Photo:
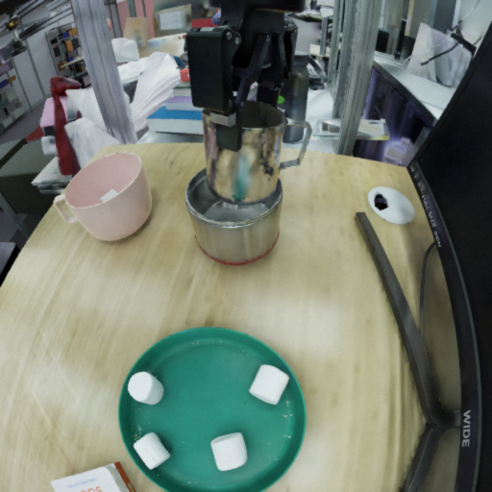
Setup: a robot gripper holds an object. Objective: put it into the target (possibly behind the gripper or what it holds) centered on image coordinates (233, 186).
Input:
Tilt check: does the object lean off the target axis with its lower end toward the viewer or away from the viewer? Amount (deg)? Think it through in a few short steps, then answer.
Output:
If it were straight, the object would be seen about 52° from end-on
It's seen about 51° from end-on
Its tail end leans 52 - 51 = 1° toward the viewer, so its lower end points away from the viewer
Answer: Away, 1°

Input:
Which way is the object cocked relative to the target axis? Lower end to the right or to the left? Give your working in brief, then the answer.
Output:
Lower end at (241, 181)
50 mm back along its center line: (245, 143)
If it were straight, that would be at (239, 143)
The difference has a component of 5.7 px to the right
At about 0.99 px/mm, that's 5.7 / 0.99 = 5.8 mm
Its tail end leans asin(5.8 / 50) = 7° that way, so its lower end points to the left
Answer: Left

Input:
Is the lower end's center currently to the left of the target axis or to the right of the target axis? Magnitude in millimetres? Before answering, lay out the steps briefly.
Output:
Lower end at (241, 181), target at (233, 186)
Gap along the axis ≈ 7.8 mm
Pushed straight in, it lands at (241, 186)
Its miss has a component of 8.6 px to the right
Scale that way ≈ 0.87 px/mm
Offset = 8.6 / 0.87 = 9.9 mm
Answer: Right, 9.9 mm
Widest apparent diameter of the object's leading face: 70 px
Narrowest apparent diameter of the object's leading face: 44 px
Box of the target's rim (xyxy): [187, 160, 280, 221]
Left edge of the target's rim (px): (186, 190)
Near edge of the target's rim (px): (235, 221)
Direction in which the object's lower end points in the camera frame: [-0.09, 0.59, 0.80]
